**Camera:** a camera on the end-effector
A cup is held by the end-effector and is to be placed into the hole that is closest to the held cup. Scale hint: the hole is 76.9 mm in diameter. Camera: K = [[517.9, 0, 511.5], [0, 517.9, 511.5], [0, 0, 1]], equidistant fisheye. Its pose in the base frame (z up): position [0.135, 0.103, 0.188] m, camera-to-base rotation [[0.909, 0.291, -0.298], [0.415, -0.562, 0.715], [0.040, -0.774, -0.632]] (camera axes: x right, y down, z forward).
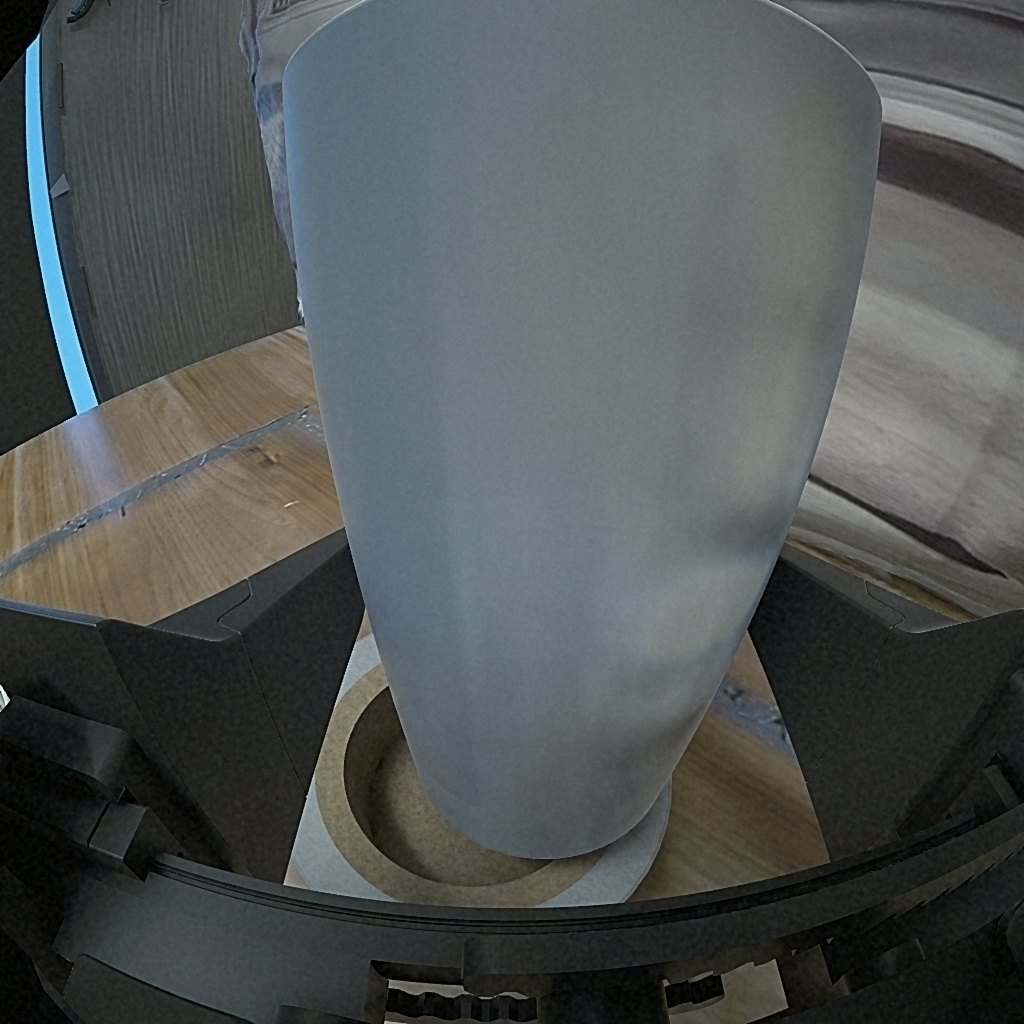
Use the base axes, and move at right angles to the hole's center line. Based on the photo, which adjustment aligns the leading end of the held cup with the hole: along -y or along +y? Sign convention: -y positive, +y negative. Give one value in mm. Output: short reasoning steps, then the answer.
Move right ≈ -20.3 mm, along [0.93, 0.36, 0.00]
Move farther from the camera ≈ -2.8 mm, along [-0.36, 0.93, 0.00]
y: -20.3 × 0.36 + -2.8 × 0.93 = -9.9 mm
So: +9.9
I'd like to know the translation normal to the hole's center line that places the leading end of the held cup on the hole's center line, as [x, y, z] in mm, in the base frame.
[-18.0, -9.8, 0.0]
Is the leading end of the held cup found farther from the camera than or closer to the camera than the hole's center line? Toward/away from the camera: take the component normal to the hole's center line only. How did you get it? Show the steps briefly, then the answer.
Lower end at (542, 748), hole at (471, 762)
Gap along the axis ≈ 7.8 mm
Pushed straight in, it lands at (539, 759)
Its miss has a component of 8.3 px farther from the camera
Scale that way ≈ 2.98 px/mm
Offset = 8.3 / 2.98 = 2.8 mm
So: farther
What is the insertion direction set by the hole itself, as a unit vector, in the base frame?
[0.00, 0.00, -1.00]
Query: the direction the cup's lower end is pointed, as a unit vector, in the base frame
[0.09, -0.15, -0.98]
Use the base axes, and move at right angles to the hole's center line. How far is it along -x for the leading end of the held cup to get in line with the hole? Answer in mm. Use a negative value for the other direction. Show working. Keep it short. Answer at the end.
Move right ≈ -20.3 mm, along [0.93, 0.36, 0.00]
Move farther from the camera ≈ -2.8 mm, along [-0.36, 0.93, 0.00]
x: -20.3 × 0.93 + -2.8 × -0.36 = -17.9 mm
So: +17.9
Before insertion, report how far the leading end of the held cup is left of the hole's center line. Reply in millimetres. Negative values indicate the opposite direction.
-20.3
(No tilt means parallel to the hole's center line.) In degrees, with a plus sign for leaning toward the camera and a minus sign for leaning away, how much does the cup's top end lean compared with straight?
-10°
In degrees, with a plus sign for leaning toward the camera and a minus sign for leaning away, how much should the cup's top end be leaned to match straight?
+10°
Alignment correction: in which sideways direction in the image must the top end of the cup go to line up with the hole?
Right
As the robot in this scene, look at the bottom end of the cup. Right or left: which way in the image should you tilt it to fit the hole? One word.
left
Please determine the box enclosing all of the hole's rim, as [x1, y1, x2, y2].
[344, 658, 598, 886]
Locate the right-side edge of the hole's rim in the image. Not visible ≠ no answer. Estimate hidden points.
(600, 769)
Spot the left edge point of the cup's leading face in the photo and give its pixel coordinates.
(419, 740)
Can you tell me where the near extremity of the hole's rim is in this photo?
(456, 886)
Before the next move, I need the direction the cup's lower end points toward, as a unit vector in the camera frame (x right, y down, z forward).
[-0.02, 0.88, 0.48]
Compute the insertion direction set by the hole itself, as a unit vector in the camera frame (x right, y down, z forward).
[-0.04, 0.77, 0.63]
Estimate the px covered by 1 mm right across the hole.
3.4
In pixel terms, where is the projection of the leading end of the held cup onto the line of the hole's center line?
(470, 751)
